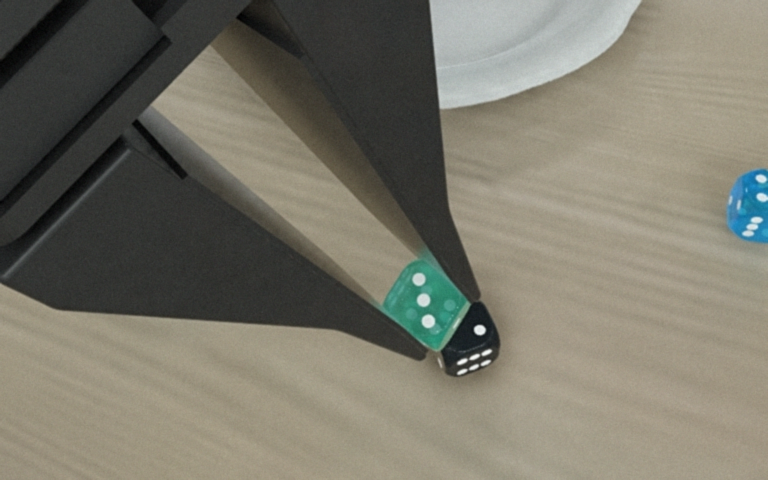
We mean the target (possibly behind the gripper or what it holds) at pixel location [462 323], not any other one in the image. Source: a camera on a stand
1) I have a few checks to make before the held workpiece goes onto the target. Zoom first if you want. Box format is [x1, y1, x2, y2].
[320, 210, 560, 450]
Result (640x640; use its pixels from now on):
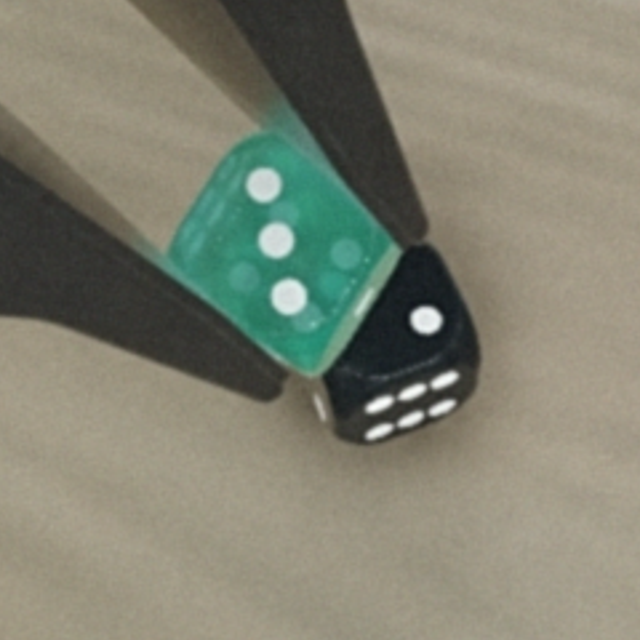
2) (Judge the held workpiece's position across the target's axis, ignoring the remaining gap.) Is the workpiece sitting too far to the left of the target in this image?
Yes
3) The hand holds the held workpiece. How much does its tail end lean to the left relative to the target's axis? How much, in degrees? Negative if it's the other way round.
+4
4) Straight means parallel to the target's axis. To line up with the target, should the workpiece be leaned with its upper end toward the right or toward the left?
Its upper end should be leaned toward the right.
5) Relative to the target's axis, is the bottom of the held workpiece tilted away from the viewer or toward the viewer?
Away
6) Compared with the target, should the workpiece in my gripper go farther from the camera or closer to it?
It should go farther from the camera.
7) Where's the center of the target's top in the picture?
(380, 302)
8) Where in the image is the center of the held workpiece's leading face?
(295, 265)
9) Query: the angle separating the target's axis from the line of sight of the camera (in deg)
26°
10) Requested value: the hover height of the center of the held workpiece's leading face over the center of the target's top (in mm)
11.0 mm
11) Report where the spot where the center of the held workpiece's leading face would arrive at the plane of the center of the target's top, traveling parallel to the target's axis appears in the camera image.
(299, 325)
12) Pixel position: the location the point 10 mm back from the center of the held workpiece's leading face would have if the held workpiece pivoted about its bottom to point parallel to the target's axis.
(290, 204)
